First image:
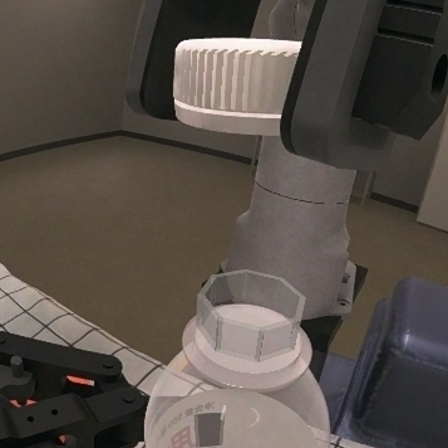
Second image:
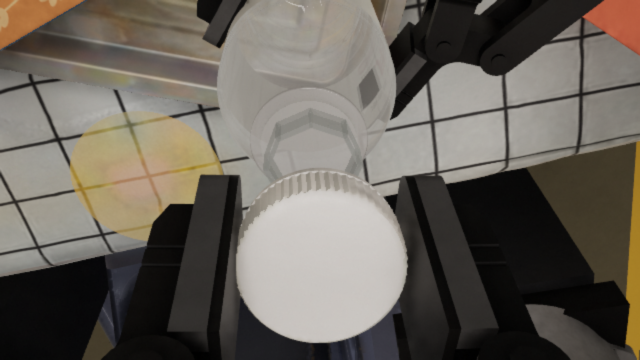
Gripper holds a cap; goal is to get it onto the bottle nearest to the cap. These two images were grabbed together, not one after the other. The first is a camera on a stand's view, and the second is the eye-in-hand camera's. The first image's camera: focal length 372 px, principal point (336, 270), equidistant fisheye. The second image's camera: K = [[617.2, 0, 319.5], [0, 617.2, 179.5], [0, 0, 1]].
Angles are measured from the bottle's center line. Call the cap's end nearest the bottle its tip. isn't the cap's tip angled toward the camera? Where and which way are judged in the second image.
no
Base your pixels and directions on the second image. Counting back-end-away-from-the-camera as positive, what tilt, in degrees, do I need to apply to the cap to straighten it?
11 degrees
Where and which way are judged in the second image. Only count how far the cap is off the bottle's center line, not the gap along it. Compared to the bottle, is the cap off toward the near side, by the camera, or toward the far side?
Toward the near side, 6.5 mm.
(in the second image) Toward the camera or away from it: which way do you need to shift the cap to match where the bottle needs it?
Away
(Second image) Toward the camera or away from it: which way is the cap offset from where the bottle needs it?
Toward
